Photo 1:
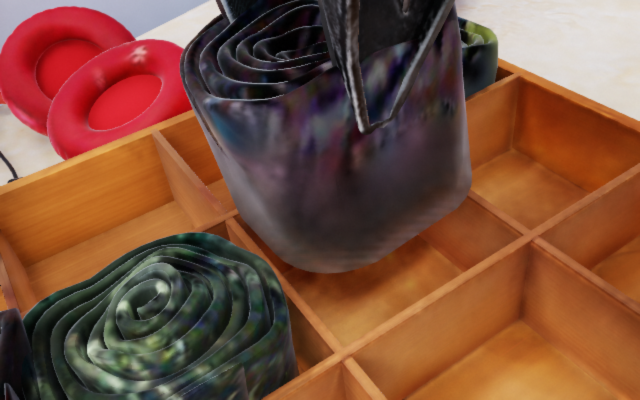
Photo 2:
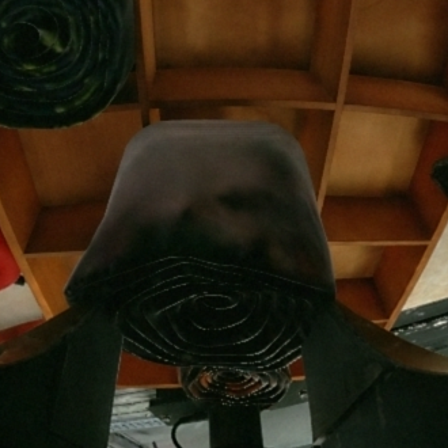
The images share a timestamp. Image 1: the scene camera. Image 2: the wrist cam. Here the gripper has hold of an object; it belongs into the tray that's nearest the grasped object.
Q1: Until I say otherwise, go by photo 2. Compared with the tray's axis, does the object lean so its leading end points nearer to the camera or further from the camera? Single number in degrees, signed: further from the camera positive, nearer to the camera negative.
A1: -5

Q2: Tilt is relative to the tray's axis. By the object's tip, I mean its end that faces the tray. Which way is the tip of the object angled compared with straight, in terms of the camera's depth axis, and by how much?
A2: Toward the camera, 5°

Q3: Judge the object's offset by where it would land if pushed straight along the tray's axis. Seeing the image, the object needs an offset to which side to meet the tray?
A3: The right

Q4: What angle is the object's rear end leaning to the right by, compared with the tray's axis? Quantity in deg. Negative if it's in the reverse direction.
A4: -5

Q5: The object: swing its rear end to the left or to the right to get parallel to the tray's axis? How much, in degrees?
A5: Right, 5°

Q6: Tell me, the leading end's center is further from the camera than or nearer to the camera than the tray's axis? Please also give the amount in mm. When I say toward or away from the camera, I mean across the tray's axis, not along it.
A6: Nearer, 3.0 mm

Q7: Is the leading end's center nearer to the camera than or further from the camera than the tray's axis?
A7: Nearer
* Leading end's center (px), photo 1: (349, 186)
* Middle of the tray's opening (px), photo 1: (370, 224)
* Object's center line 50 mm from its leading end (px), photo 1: (320, 74)
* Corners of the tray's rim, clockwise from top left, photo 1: (230, 216), (388, 139), (526, 234), (344, 347)
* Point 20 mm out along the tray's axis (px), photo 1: (367, 184)
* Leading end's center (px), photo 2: (212, 194)
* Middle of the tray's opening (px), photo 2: (240, 183)
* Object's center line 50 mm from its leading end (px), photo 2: (210, 285)
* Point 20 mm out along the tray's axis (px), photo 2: (245, 209)
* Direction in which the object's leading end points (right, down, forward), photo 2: [0.01, -0.80, 0.59]
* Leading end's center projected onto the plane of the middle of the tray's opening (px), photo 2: (211, 182)
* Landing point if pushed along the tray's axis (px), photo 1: (351, 205)
